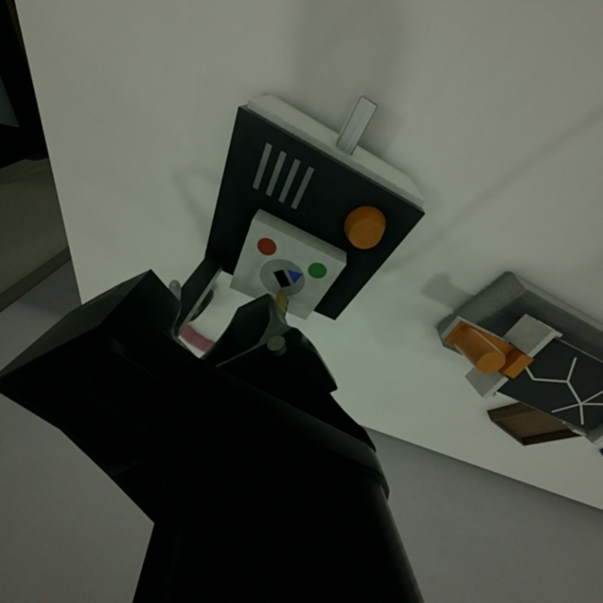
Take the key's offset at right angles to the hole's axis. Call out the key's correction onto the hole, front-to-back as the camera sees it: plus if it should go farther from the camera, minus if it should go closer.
-9.7 mm
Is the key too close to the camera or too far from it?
Too far
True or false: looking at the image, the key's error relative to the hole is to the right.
True
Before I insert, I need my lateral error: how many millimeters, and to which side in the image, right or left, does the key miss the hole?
4.1 mm, right
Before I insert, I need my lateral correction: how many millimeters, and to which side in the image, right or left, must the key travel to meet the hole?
4.1 mm, left
